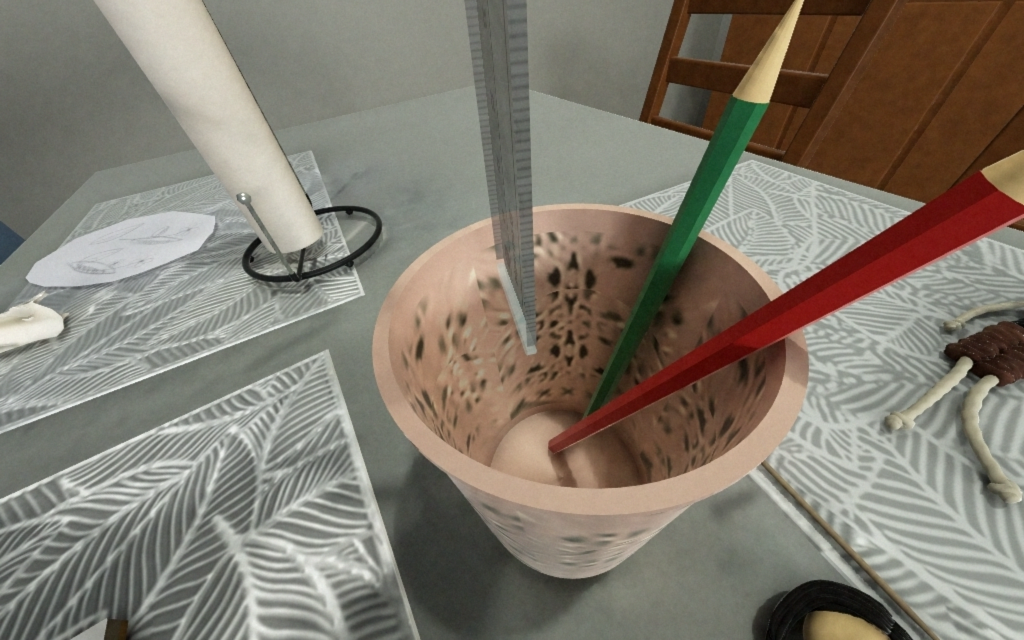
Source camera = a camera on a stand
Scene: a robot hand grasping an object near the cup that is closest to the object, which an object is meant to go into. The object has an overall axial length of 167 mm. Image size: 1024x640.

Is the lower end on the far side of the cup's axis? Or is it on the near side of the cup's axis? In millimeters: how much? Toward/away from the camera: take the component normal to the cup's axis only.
5.8 mm to the near side

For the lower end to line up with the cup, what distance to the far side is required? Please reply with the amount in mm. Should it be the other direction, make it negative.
5.8

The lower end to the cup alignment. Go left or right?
right

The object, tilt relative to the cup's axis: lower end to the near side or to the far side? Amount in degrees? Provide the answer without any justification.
0°

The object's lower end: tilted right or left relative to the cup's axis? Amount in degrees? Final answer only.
1° left

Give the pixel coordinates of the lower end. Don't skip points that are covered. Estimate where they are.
[514, 310]

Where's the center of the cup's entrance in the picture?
[570, 296]

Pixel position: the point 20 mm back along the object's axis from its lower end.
[507, 232]

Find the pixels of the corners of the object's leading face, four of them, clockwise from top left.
[498, 274], [505, 273], [536, 357], [527, 359]

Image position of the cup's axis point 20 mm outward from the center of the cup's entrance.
[573, 220]

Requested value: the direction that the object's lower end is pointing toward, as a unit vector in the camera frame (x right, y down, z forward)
[0.07, 0.70, 0.71]

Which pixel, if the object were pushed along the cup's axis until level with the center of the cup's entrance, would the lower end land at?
[515, 316]
